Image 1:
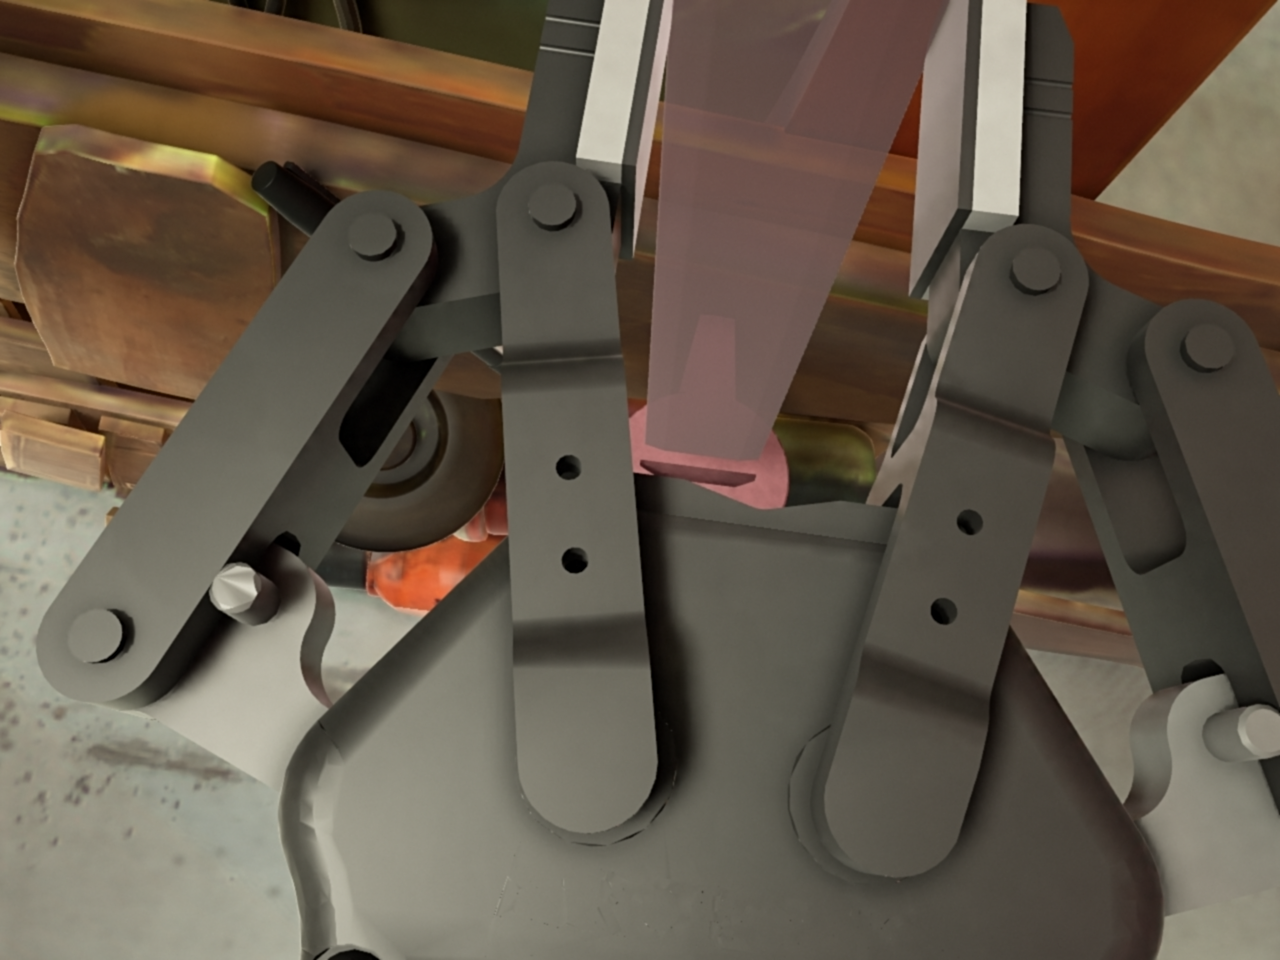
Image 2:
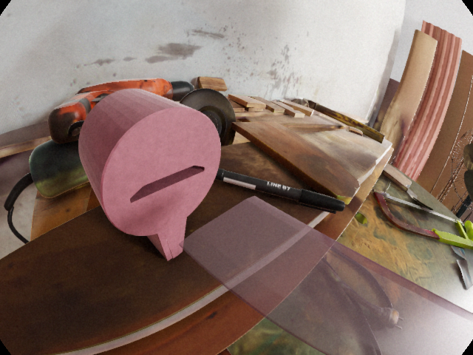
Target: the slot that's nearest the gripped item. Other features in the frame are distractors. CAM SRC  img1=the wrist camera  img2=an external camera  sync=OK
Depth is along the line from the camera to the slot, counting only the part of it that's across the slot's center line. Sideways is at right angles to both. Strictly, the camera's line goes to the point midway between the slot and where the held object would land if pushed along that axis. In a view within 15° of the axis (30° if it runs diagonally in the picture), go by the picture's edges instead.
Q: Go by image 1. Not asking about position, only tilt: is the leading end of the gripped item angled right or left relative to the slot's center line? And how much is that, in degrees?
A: Left, 1°
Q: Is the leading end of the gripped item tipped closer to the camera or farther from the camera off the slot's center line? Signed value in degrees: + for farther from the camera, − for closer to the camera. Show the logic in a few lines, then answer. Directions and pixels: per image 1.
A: If it were straight, the gripped item would be seen about 21° from end-on
It's seen about 16° from end-on
Its back end leans 21 - 16 = 5° closer to the camera, so its leading end points farther from the camera
Final answer: 5
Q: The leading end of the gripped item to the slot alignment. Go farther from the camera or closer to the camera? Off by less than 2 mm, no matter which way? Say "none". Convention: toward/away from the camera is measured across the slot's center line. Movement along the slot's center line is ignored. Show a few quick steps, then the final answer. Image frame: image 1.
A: Image 1: leading end at (701, 452), slot at (697, 474)
Image 2: leading end at (222, 215), slot at (170, 180)
Let g be the gap along the axis, d the offset away from image 1's camera, and s the offset to the right in image 1
s ≈ 0.2 mm
In image 1 it looks 6.9 mm out along the axis: 0.34 g + 0.94 d = 6.9
In image 2 it looks 20.0 mm out along the axis: 0.74 g + 0.53 d - 0.42 s = 20.0
Solving: g = 29.5 mm, d = -3.3 mm
Final answer: Farther
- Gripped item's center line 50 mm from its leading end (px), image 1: (713, 402)
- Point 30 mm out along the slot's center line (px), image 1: (702, 441)
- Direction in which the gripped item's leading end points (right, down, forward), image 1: [-0.01, 0.24, 0.97]
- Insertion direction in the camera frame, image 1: [-0.01, 0.33, 0.94]
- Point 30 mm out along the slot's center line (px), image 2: (222, 223)
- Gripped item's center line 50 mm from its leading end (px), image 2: (363, 302)
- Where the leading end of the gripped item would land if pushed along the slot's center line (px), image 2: (170, 173)
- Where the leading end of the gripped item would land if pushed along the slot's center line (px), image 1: (696, 484)
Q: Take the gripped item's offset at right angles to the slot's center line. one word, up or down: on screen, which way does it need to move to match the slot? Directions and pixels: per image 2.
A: down
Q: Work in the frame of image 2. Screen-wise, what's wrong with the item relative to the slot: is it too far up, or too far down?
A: It's too far up on the screen.
